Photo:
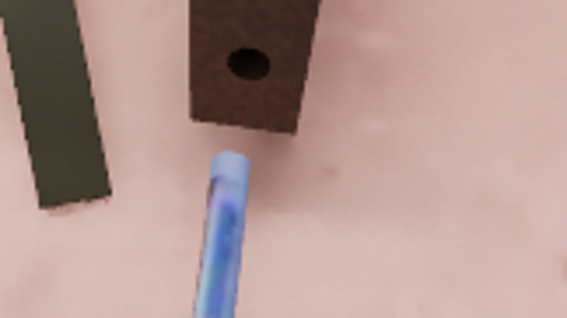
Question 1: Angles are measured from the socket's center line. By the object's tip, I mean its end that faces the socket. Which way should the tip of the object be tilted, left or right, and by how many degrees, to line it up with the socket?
Right, 3 degrees

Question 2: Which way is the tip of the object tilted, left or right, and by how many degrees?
Left, 3 degrees

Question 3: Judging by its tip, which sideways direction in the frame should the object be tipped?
Right

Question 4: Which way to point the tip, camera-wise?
Away from the camera.

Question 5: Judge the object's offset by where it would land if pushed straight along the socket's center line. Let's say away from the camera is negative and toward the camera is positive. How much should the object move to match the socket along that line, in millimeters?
+3.1 mm

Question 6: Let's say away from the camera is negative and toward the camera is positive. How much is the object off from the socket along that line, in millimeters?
-3.1 mm
